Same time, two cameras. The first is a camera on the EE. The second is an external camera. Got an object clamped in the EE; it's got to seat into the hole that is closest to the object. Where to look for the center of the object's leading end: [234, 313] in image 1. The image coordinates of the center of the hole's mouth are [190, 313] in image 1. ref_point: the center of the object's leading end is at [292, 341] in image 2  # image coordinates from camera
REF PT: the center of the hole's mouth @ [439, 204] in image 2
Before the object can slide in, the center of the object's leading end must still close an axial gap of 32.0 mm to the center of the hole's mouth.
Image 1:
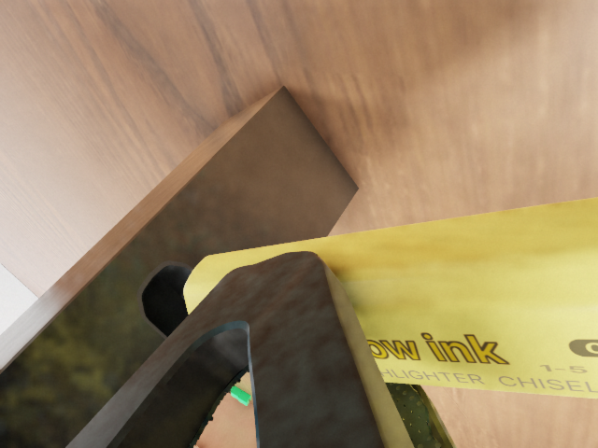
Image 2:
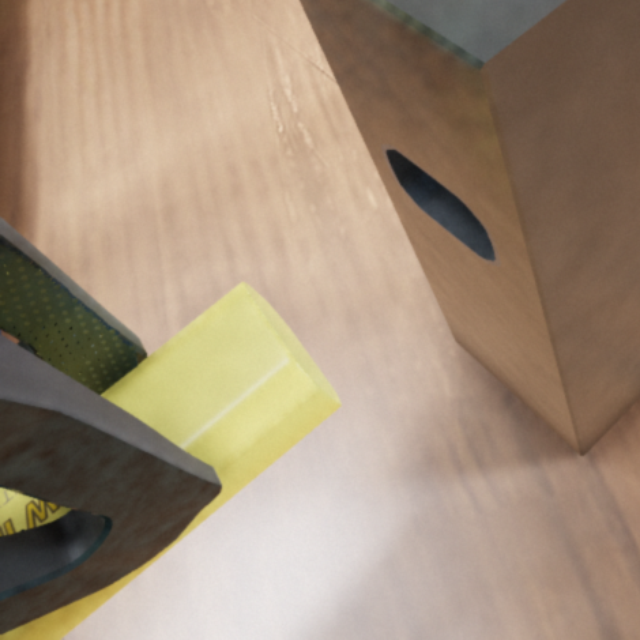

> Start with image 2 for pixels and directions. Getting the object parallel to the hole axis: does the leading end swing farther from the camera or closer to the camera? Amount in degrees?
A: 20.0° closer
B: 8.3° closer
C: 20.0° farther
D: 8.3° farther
D
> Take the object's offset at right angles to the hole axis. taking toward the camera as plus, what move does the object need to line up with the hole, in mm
-7.0 mm
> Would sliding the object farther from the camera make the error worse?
No
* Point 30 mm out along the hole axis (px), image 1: [260, 314]
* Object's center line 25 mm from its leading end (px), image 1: [343, 310]
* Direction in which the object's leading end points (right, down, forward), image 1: [-0.74, 0.15, 0.65]
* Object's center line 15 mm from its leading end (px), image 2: [207, 410]
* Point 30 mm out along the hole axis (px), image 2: [293, 325]
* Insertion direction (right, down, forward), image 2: [0.71, -0.63, 0.31]
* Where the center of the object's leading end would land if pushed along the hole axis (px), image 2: [455, 205]
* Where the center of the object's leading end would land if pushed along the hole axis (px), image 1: [162, 312]
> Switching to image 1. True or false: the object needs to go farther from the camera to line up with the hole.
True
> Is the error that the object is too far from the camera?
No
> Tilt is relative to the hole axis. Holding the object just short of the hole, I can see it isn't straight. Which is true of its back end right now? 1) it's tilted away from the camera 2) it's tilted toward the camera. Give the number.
1
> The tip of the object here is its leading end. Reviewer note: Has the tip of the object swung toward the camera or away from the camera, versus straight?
The tip has swung 8.2° toward the camera.
